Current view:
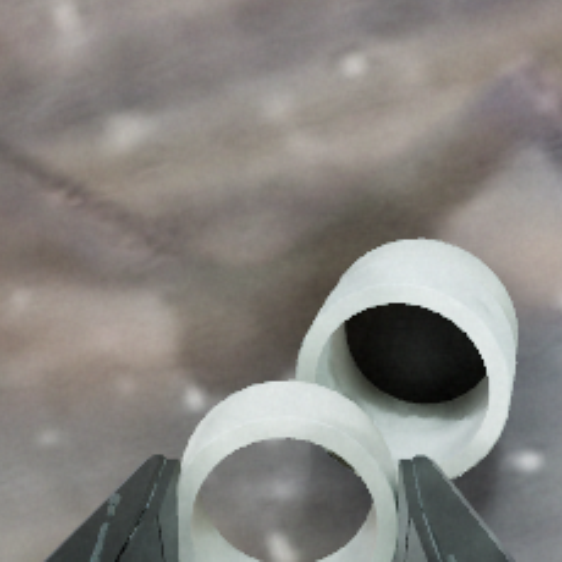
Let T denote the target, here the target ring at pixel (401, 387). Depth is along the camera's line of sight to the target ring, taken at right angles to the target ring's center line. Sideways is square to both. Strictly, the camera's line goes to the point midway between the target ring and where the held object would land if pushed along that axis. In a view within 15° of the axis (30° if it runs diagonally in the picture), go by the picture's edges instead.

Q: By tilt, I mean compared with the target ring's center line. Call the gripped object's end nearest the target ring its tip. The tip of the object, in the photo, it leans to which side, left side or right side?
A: left

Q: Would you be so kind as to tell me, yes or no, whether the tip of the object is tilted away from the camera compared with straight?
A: Yes

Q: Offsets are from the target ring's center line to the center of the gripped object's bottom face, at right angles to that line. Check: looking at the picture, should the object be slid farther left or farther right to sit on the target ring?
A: Farther right

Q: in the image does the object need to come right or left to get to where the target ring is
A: right

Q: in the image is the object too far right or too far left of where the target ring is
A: too far left

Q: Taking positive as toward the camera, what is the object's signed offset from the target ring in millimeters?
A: -12.7 mm

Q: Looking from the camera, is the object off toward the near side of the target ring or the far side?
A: Far side
